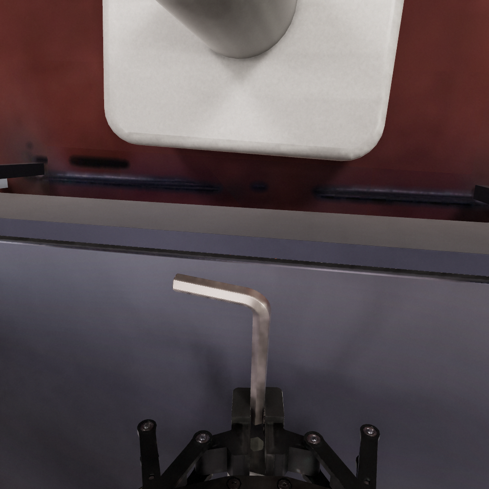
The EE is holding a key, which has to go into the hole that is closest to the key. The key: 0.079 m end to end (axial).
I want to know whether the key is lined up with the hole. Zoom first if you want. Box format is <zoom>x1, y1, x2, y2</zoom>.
<zoom>200, 340, 320, 460</zoom>
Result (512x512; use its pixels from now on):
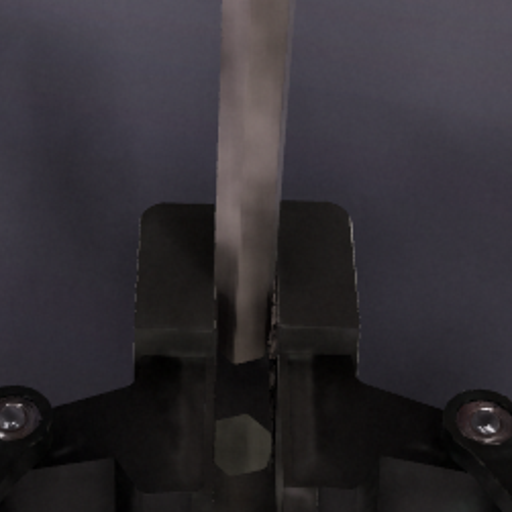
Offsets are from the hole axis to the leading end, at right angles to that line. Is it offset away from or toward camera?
Away
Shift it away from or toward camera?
Toward
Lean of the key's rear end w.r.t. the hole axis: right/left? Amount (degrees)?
1° right
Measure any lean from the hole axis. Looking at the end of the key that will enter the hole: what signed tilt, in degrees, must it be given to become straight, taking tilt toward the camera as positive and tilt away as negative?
14°
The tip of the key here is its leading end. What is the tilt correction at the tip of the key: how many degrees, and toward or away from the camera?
14° toward the camera
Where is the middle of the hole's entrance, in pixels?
x=238, y=444
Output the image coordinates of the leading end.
x=241, y=336
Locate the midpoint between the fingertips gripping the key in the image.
x=242, y=264
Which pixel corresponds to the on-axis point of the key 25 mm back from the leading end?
x=248, y=205
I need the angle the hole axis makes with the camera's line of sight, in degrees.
37
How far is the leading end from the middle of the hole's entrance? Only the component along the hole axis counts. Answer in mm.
9.2 mm
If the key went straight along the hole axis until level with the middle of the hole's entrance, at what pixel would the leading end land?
x=239, y=399
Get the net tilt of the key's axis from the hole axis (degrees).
14
